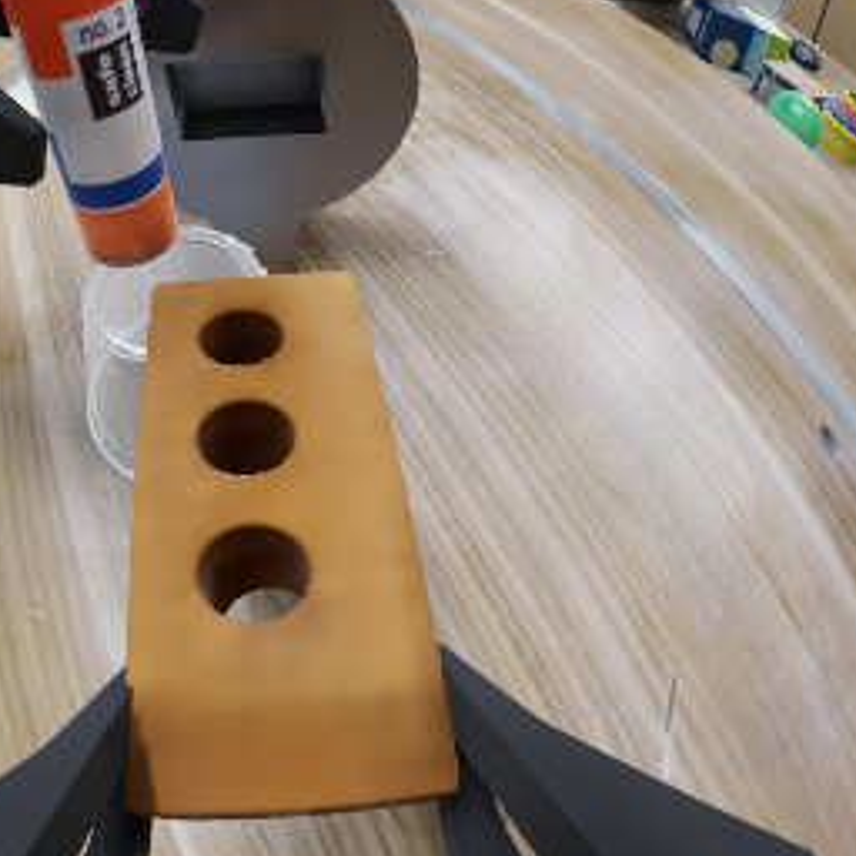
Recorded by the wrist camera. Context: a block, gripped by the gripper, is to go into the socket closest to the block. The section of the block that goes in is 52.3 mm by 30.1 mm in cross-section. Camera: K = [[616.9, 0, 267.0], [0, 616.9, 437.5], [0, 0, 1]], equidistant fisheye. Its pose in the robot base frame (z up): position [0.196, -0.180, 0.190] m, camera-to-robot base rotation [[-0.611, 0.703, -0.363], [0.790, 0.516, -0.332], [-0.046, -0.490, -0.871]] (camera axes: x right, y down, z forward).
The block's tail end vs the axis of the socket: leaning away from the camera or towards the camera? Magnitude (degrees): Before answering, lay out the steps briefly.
If it were straight, the block would be seen about 49° from end-on
It's seen about 42° from end-on
Its tail end leans 49 - 42 = 7° towards the camera, so its leading end points away from the camera
=> 7 degrees towards
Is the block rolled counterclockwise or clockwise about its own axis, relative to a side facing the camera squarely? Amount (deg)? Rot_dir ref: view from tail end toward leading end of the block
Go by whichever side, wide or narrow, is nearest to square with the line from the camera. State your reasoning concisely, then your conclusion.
Across its leading end, its midline runs from [161, 325] to [356, 313]
Square to the camera, that would run from [161, 326] to [356, 312]
So it's rolled about 1° clockwise
=> 1 degree clockwise
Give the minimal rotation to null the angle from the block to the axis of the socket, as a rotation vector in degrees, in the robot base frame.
[-5, 6, -1]
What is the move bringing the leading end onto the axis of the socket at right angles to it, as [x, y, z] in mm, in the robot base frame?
[-0.2, 0.3, 13.2]
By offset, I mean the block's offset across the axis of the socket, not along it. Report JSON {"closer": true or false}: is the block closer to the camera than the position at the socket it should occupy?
{"closer": false}
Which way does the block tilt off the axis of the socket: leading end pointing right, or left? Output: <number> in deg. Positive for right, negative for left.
-1
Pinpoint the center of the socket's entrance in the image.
[249, 98]
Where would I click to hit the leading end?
[258, 318]
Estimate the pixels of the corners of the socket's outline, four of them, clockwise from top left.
[163, 63], [329, 53], [326, 133], [176, 142]
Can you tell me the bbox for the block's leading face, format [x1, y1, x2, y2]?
[152, 269, 360, 364]
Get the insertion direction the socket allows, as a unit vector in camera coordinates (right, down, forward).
[-0.04, -0.87, 0.49]
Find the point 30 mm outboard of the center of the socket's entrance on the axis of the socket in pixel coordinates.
[251, 141]
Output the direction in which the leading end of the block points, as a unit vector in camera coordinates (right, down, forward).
[-0.05, -0.80, 0.60]
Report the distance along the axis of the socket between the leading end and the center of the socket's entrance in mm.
Can't tell exactly at this size: about 77 to 101 mm. A closer look would settle it.
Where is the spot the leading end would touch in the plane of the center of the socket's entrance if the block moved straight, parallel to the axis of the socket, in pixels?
[250, 128]
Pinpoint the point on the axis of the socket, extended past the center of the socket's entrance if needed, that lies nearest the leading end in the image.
[257, 284]
